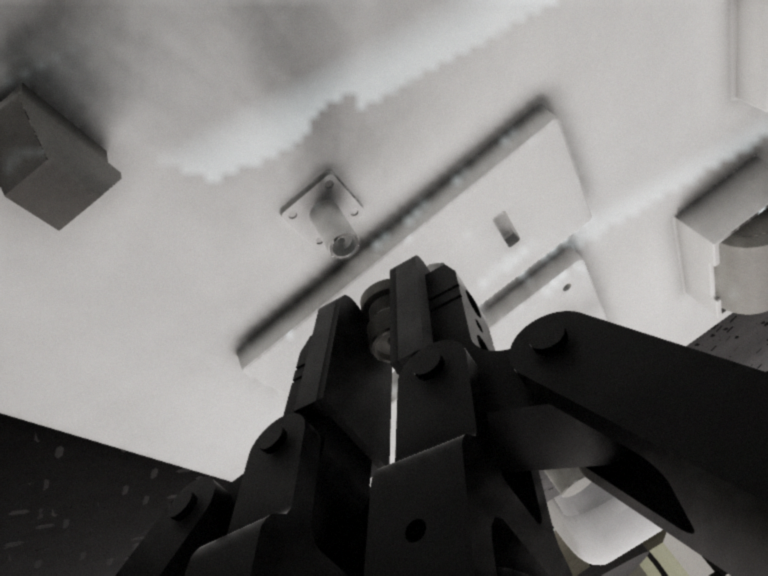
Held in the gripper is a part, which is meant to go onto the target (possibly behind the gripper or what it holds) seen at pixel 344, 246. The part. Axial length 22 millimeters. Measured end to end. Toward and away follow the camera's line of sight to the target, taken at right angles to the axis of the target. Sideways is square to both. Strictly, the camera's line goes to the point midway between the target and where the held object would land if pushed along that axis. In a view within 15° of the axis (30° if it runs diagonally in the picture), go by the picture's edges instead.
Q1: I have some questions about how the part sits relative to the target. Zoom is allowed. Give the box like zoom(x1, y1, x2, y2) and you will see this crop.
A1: zoom(260, 210, 430, 380)
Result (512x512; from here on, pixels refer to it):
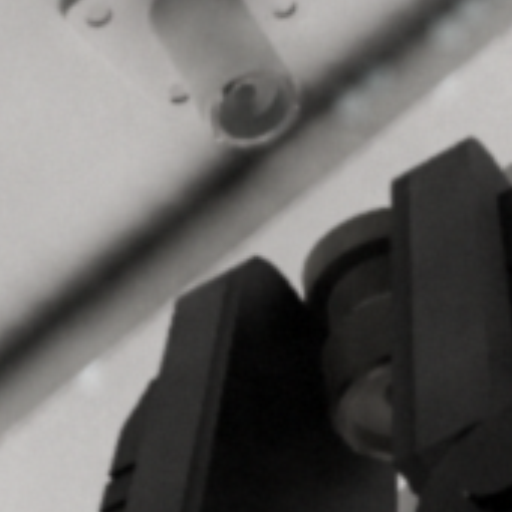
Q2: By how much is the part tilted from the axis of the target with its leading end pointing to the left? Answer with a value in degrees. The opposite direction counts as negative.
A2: -15.3
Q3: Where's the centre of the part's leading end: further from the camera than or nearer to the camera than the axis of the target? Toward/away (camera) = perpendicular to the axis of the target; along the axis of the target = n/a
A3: Further
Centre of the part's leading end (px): (390, 266)
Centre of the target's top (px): (254, 108)
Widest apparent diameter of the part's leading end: 181 px
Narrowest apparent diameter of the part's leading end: 122 px
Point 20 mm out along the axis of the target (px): (349, 263)
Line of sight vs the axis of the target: 42.1 deg
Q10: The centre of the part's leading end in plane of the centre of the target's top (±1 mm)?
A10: No
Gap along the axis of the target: 13.2 mm
